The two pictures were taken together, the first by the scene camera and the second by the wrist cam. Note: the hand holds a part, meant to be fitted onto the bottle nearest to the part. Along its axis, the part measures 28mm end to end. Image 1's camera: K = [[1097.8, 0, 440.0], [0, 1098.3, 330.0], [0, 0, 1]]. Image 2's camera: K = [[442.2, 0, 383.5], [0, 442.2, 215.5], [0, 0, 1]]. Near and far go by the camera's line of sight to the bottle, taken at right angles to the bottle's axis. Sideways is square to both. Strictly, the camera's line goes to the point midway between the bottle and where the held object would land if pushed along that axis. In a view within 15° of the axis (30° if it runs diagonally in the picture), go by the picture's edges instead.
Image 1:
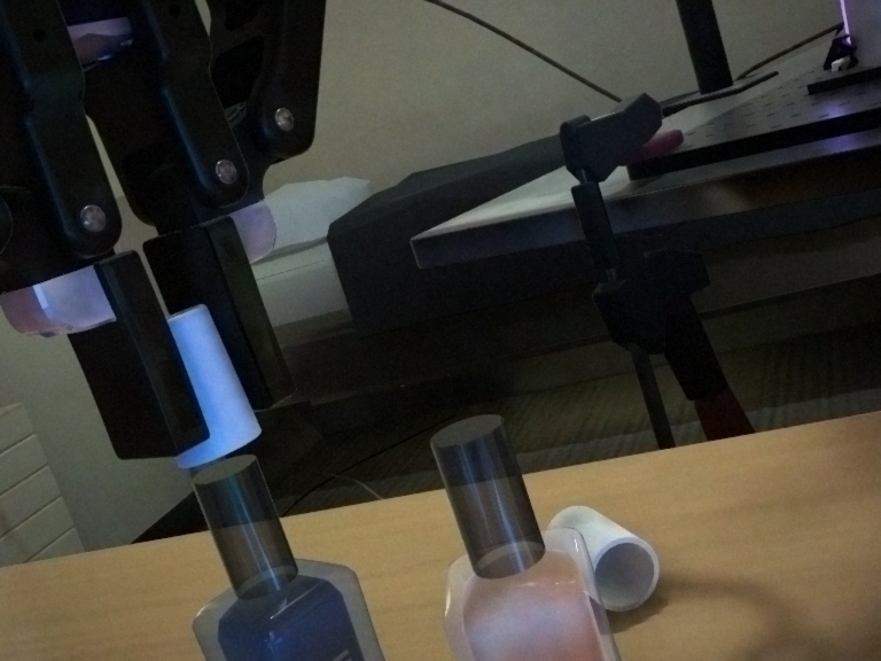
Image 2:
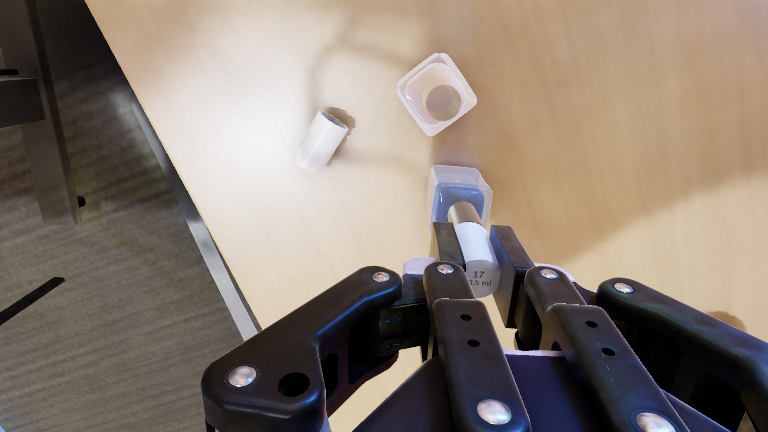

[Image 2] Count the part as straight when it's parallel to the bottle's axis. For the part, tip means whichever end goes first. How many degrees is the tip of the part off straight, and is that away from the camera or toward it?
4°, toward the camera
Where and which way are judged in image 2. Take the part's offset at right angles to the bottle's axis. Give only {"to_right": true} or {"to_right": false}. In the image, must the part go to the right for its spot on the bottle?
{"to_right": true}
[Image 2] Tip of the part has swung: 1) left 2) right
2
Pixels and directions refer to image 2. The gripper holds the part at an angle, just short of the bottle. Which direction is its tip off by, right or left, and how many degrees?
Right, 2 degrees
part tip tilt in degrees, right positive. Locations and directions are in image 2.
2
